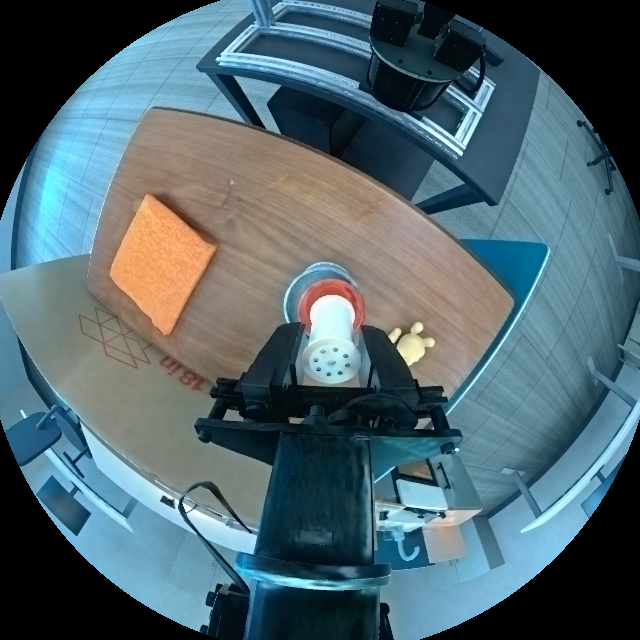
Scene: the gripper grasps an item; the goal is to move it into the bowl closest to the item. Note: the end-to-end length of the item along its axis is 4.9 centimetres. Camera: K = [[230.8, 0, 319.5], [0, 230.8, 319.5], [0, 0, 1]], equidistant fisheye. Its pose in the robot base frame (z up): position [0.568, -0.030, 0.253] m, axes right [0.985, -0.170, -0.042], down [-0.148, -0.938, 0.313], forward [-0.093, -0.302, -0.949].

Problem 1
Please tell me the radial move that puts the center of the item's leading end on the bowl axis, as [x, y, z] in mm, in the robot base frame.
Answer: [-0.4, -0.3, 0.0]
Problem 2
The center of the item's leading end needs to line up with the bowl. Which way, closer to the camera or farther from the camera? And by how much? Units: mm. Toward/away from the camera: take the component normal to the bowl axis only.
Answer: 0.4 mm farther
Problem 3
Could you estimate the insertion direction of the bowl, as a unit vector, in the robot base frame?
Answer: [0.00, 0.00, -1.00]
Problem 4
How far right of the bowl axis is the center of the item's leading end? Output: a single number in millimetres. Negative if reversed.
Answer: 0.4
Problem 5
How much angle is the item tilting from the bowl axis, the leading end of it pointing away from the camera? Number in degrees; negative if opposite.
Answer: -11
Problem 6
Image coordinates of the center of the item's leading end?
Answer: (332, 315)
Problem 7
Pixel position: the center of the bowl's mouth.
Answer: (331, 313)
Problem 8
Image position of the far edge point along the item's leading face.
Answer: (333, 333)
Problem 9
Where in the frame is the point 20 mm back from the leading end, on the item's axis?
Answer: (332, 331)
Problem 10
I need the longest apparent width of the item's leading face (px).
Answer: 44
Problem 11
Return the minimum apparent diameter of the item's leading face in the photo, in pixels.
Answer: 39
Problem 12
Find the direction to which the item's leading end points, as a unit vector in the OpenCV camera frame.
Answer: [0.05, -0.48, 0.87]
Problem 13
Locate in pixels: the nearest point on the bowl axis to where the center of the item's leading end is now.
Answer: (331, 315)
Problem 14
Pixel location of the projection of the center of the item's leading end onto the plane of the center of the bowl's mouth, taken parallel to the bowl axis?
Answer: (332, 312)
